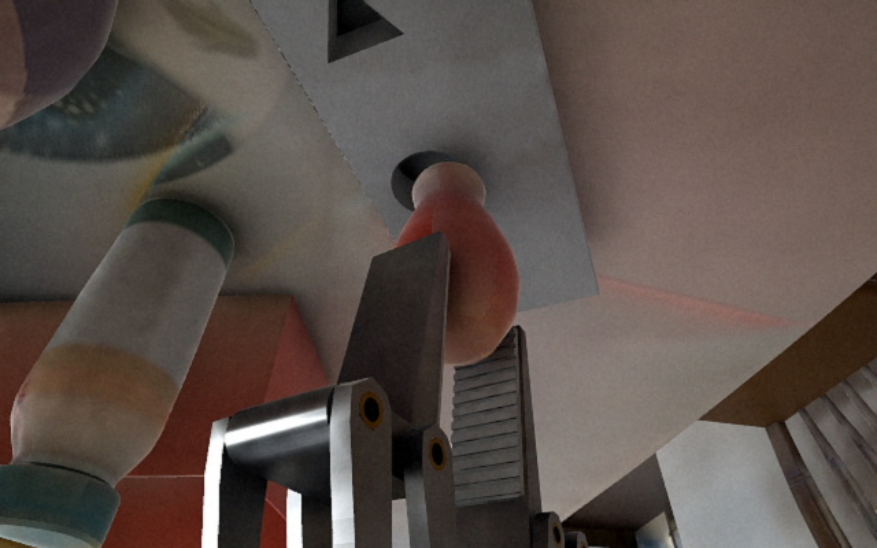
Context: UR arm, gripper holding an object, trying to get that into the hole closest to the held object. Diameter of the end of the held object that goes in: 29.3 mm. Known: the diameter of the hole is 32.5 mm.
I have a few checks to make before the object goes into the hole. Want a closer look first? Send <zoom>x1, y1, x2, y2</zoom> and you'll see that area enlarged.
<zoom>250, 100, 640, 490</zoom>
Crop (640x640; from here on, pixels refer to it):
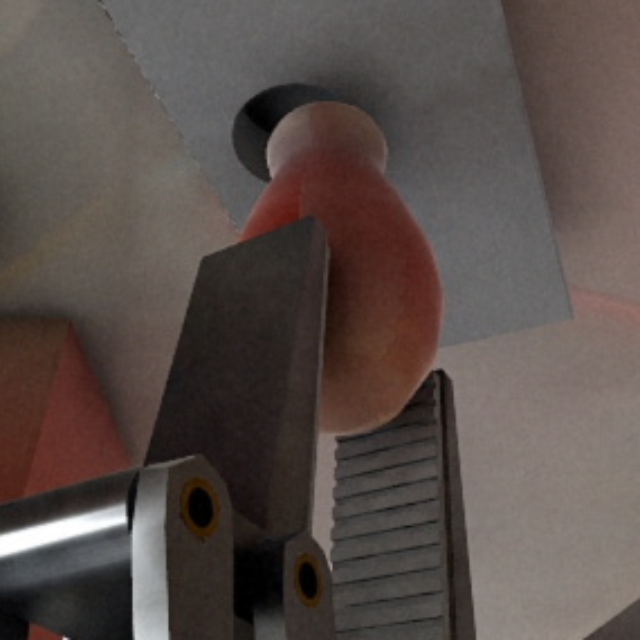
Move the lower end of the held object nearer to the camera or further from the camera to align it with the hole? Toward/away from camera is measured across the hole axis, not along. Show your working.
Leading end at [326, 147], hole at [297, 139]
Gap along the axis ≈ 10.5 mm
Pushed straight in, it lands at [326, 120]
Its miss has a component of 19.6 px nearer to the camera
Scale that way ≈ 3.33 px/mm
Offset = 19.6 / 3.33 = 5.9 mm
Final answer: Further
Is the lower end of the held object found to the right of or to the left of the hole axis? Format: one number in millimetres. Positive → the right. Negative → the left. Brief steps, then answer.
Leading end at [326, 147], hole at [297, 139]
Gap along the axis ≈ 10.5 mm
Pushed straight in, it lands at [326, 120]
Its miss has a component of 28.5 px to the right
Scale that way ≈ 4.1 px/mm
Offset = 28.5 / 4.1 = 7.0 mm
Final answer: 7.0
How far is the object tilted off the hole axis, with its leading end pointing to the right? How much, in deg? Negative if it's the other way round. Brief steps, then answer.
Leading end at [326, 147]
50 mm back along its center line: [332, 309]
If it were straight, that would be at [328, 309]
The difference has a component of 3.8 px to the right
At about 5.17 px/mm, that's 3.8 / 5.17 = 0.7 mm
Its tail end leans asin(0.7 / 50) = 1° that way, so its leading end points to the left
Final answer: -1
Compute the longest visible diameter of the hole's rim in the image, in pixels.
131 px
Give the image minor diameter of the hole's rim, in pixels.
105 px
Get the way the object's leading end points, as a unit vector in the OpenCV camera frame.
[-0.01, -0.73, 0.68]
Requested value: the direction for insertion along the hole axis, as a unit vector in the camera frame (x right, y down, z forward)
[0.01, -0.73, 0.68]
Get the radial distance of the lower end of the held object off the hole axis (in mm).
9.1 mm
